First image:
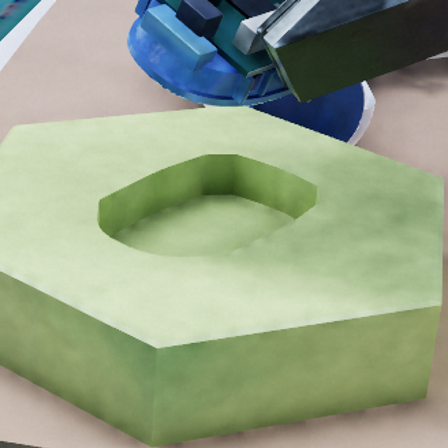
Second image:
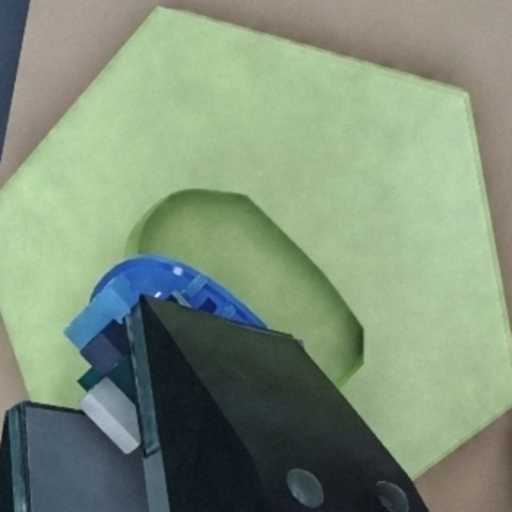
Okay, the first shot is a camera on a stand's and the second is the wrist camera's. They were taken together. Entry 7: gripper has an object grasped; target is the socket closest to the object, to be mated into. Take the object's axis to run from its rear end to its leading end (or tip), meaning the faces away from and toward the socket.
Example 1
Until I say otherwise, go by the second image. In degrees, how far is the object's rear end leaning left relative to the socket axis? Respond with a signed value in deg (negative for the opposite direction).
14
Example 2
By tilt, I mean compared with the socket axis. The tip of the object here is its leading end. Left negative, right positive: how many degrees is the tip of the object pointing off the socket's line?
14°
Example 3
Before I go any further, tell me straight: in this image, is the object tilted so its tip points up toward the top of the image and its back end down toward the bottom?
Yes
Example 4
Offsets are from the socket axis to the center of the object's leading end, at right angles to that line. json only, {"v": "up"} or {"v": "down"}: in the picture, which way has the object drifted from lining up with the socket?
{"v": "down"}
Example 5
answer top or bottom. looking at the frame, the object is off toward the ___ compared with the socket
bottom
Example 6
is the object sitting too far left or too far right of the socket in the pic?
too far right
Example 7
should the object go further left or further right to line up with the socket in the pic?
further left
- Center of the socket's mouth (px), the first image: (206, 204)
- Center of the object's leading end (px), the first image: (223, 56)
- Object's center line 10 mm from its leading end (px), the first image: (241, 16)
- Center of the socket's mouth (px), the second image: (236, 309)
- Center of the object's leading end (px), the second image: (215, 370)
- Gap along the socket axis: 31.8 mm
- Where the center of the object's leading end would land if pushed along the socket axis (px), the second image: (249, 318)
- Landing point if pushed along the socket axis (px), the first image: (213, 198)
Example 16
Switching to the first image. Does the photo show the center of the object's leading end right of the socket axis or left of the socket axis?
Right
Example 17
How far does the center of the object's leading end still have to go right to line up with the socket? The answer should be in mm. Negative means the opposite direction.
-1.3
